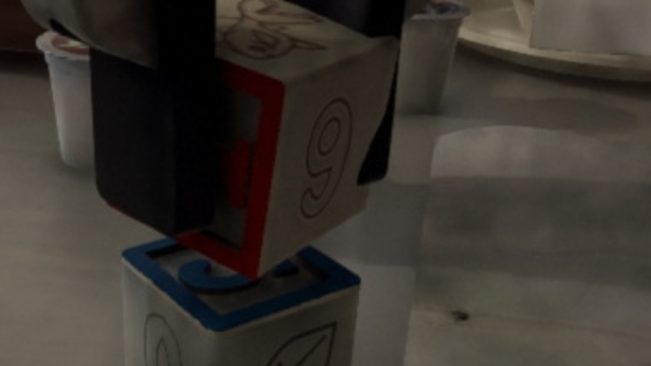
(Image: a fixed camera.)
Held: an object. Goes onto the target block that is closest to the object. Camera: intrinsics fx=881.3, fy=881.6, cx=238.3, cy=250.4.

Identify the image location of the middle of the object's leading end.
(237, 209)
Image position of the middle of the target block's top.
(239, 264)
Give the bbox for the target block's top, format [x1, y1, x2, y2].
[117, 211, 366, 331]
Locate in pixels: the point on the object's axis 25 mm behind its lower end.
(257, 59)
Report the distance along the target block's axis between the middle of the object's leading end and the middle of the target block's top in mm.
10.2 mm
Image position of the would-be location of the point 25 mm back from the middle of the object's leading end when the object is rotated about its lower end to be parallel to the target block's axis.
(244, 55)
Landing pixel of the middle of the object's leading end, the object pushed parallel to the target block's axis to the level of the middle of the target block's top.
(235, 264)
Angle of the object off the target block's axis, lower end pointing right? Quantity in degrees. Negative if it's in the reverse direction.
-4
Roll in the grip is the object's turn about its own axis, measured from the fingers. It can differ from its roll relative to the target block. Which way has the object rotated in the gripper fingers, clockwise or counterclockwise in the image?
Counterclockwise
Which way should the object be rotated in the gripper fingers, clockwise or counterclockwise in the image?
Clockwise
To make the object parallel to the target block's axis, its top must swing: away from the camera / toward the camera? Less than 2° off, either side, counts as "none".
Away
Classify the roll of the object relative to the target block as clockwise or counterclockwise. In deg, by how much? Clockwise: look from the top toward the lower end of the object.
Counterclockwise, 18°
